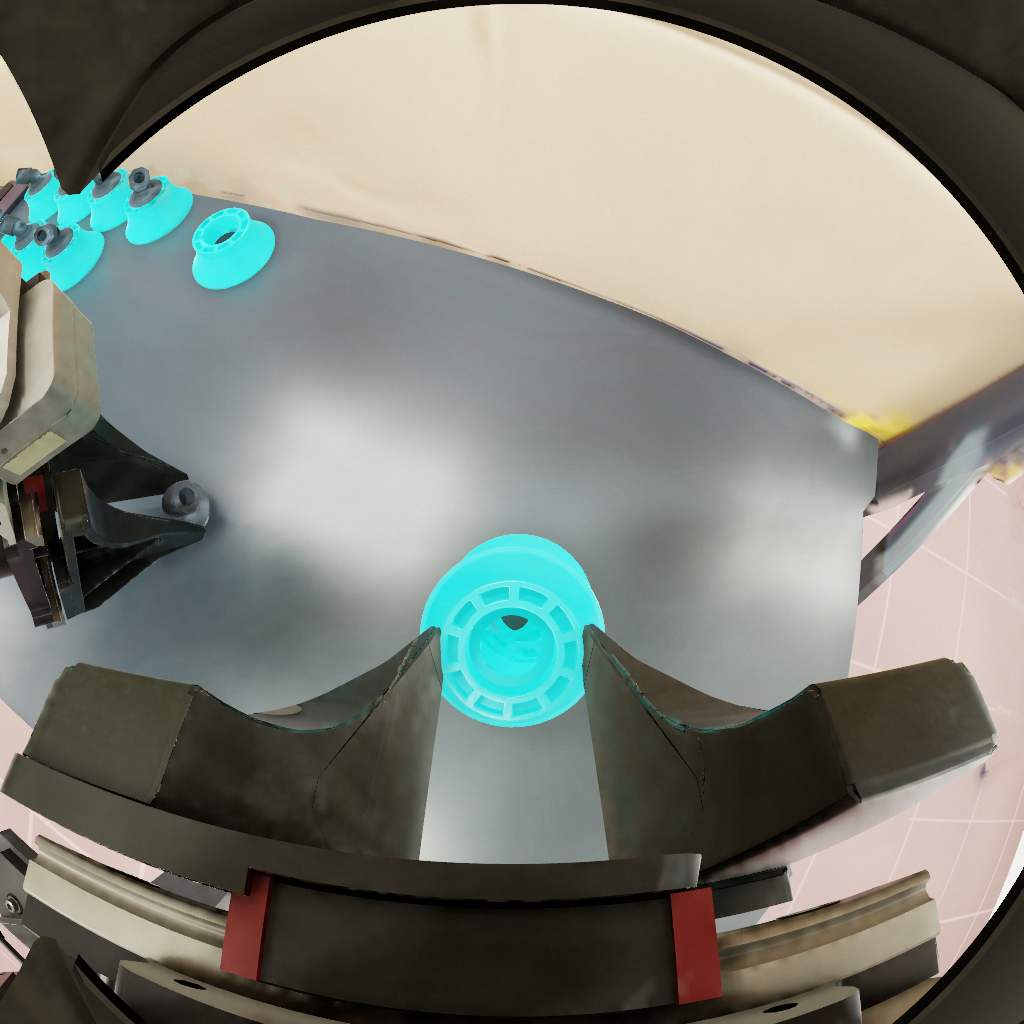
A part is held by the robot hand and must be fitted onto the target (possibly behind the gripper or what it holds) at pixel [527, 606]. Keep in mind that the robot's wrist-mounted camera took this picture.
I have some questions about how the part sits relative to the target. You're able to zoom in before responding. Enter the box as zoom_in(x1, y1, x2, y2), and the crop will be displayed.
zoom_in(380, 500, 660, 780)
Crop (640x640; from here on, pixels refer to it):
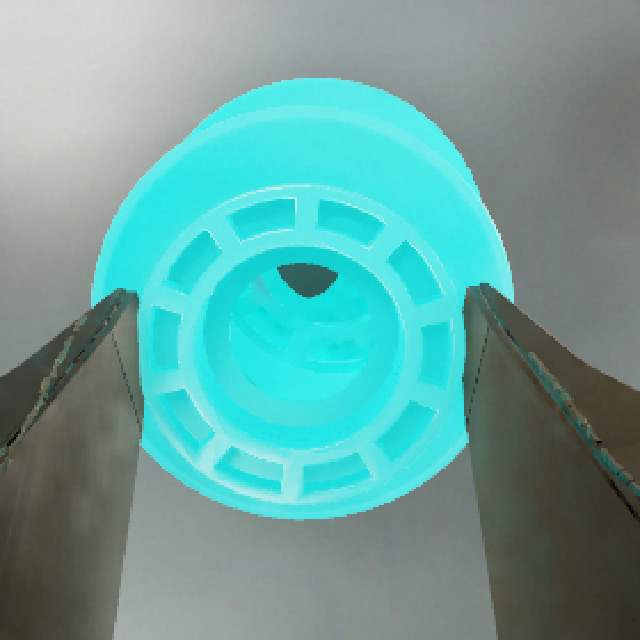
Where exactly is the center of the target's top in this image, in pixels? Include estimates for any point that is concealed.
(338, 244)
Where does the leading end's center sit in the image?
(302, 317)
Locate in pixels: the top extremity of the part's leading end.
(302, 105)
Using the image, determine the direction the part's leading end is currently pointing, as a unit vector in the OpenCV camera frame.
[0.02, 0.09, 1.00]
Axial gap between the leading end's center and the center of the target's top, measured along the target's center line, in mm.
Unclear when looking along the axis: roughly 9 to 28 mm. A side view would settle it.
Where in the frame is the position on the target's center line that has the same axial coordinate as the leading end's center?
(349, 241)
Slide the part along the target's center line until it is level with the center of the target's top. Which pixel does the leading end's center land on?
(294, 314)
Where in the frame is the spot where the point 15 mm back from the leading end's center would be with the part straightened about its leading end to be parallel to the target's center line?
(313, 320)
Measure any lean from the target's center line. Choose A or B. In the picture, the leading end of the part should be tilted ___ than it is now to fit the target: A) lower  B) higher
A
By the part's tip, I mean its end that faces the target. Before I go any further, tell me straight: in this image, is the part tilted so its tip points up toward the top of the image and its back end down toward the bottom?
Yes
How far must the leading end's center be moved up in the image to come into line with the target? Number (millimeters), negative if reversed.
11.3
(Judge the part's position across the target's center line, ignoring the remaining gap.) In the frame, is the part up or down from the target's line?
It's down from the line in the frame.
